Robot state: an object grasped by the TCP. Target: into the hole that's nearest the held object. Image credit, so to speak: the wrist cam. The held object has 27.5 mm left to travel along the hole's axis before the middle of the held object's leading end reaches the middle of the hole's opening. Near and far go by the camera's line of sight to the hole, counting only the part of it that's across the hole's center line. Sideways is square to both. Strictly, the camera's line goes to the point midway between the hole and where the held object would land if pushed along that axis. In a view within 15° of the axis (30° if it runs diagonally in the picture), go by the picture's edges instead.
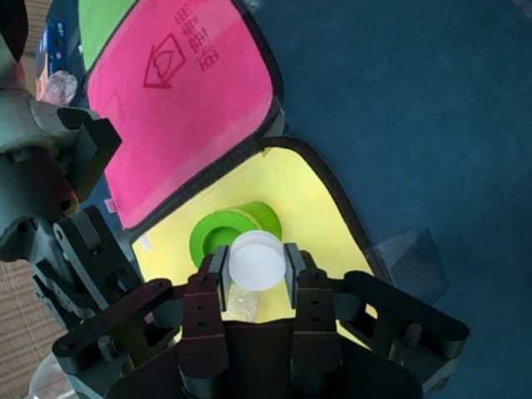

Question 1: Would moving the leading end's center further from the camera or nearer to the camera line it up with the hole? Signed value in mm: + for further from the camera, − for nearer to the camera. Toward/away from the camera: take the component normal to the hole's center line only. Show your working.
Leading end at (256, 253), hole at (225, 249)
Gap along the axis ≈ 27.5 mm
Pushed straight in, it lands at (259, 242)
Its miss has a component of 19.8 px nearer to the camera
Scale that way ≈ 1.36 px/mm
Offset = 19.8 / 1.36 = 14.6 mm
So: 14.6

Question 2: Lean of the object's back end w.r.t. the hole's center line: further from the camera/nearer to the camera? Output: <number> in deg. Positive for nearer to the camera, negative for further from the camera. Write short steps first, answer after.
Leading end at (256, 253)
10 mm back along its center line: (257, 263)
If it were straight, that would be at (255, 258)
The difference has a component of 3.5 px further from the camera
At about 1.68 px/mm, that's 3.5 / 1.68 = 2.1 mm
Its back end leans asin(2.1 / 10) = 12° that way, so its leading end points nearer to the camera
So: -12

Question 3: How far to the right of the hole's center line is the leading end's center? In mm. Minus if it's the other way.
19.5
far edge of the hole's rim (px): (217, 269)
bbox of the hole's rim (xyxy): [202, 226, 249, 271]
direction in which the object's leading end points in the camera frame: [-0.05, -0.34, 0.94]
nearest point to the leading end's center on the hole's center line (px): (218, 261)
